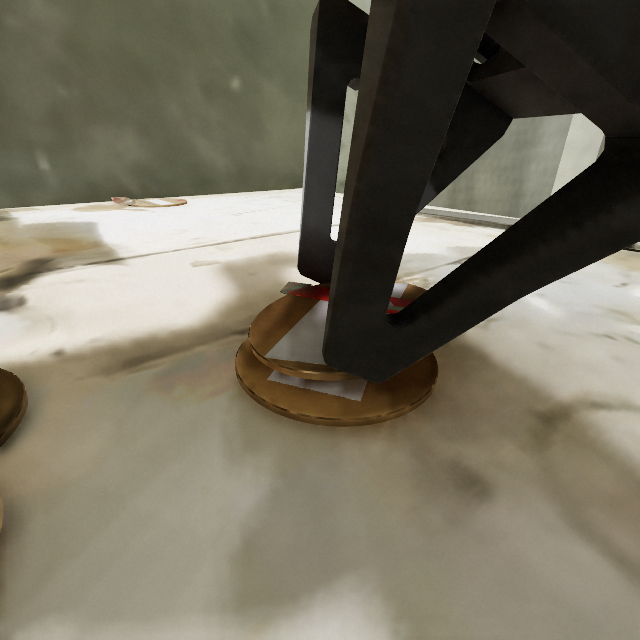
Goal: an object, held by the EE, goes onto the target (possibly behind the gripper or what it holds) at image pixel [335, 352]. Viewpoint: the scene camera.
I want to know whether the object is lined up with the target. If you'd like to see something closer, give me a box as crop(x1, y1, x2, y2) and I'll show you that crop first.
crop(200, 140, 570, 510)
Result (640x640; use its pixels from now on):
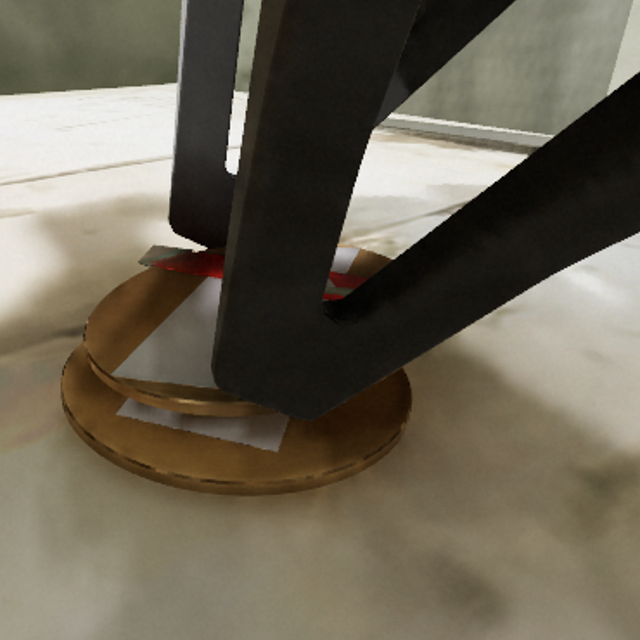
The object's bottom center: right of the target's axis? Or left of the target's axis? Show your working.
Bottom at [253, 313], target at [235, 366]
Gap along the axis ≈ 7.3 mm
Pushed straight on, it lands at [251, 352]
Its miss has a component of 15.5 px right
Scale that way ≈ 6.0 px/mm
Offset = 15.5 / 6.0 = 2.6 mm
Answer: Right
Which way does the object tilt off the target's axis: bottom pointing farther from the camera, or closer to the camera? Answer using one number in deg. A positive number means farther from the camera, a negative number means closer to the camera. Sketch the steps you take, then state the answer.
If it were straight, the object would be seen about 65° from end-on
It's seen about 63° from end-on
Its top leans 65 - 63 = 2° closer to the camera, so its bottom points farther from the camera
Answer: 2
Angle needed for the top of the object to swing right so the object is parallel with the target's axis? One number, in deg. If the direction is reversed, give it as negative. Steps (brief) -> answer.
Bottom at [253, 313]
10 mm back along its center line: [247, 257]
If it were straight, that would be at [256, 256]
The difference has a component of 9.3 px left
At about 6.32 px/mm, that's 9.3 / 6.32 = 1.5 mm
Its top leans asin(1.5 / 10) = 9° that way, so its bottom points right
Answer: 9
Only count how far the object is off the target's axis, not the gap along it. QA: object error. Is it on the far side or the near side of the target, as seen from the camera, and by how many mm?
Far side, 5.3 mm
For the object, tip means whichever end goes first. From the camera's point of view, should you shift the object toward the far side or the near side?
The near side
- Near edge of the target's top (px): [226, 482]
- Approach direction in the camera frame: [-0.02, 0.90, 0.43]
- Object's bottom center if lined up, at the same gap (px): [236, 326]
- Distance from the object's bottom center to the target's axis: 5.9 mm
